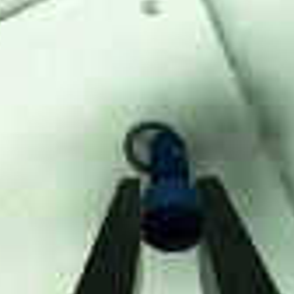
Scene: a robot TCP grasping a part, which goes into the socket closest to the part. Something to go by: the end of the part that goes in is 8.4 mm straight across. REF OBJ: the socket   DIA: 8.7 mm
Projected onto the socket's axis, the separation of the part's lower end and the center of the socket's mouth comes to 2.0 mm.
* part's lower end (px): (166, 146)
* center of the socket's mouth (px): (152, 148)
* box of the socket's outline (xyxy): [132, 129, 171, 165]
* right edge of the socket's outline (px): (171, 150)
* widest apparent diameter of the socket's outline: 39 px
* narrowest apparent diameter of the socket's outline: 36 px
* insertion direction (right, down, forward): [-0.01, -0.36, 0.93]
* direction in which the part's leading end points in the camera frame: [-0.07, -0.56, 0.82]
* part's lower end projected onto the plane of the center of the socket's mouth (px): (167, 143)
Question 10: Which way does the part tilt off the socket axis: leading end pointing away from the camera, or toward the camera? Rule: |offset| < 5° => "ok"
toward
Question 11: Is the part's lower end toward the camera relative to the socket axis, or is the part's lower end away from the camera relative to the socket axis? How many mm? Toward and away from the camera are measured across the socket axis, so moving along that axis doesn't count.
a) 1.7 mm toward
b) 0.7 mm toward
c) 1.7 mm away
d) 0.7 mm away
a
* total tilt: 14°
